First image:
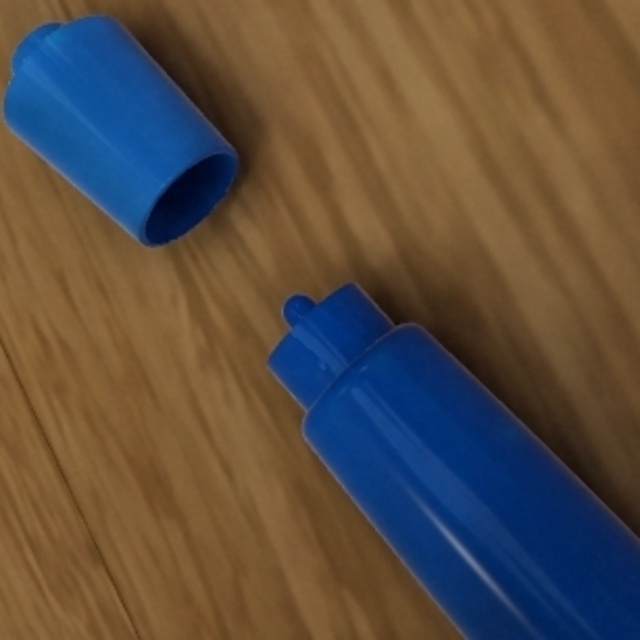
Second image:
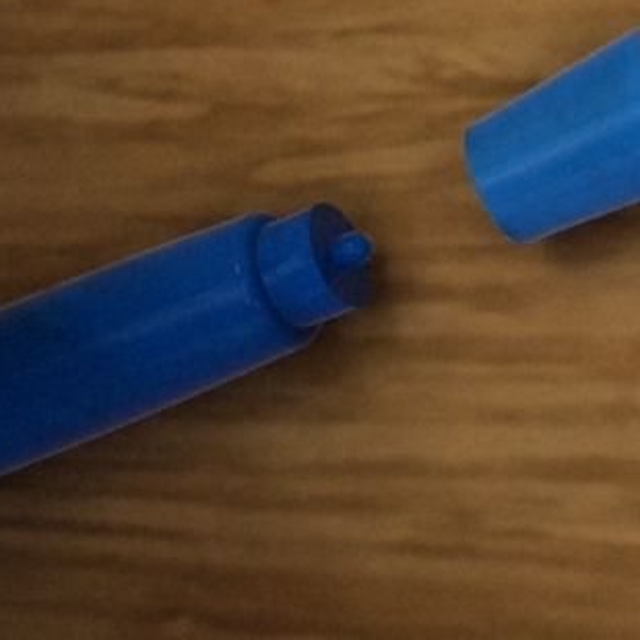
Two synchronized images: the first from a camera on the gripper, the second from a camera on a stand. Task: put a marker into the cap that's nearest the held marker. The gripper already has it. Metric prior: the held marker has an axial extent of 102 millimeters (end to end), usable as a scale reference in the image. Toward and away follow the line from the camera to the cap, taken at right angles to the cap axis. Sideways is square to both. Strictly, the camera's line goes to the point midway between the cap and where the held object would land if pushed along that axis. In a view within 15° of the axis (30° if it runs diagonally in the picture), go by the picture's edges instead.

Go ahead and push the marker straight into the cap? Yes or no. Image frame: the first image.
No. Swing the marker's tail end 3 deg toward the top of the picture and 2 deg toward the viewer, pivoting on its leading end. Then push it straight in.

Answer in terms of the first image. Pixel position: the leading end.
(287, 298)

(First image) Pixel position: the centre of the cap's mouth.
(191, 199)

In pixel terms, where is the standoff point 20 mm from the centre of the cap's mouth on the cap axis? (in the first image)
(320, 326)

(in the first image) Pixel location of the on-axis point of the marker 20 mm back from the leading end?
(425, 449)

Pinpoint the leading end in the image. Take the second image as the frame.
(370, 242)

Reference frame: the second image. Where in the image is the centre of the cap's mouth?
(495, 185)

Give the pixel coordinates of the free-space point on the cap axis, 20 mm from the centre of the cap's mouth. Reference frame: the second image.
(336, 261)

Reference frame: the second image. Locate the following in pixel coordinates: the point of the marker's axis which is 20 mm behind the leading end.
(211, 306)

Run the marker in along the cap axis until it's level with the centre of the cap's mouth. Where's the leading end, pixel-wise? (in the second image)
(494, 183)

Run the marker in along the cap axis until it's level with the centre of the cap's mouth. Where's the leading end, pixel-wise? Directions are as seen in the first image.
(189, 201)
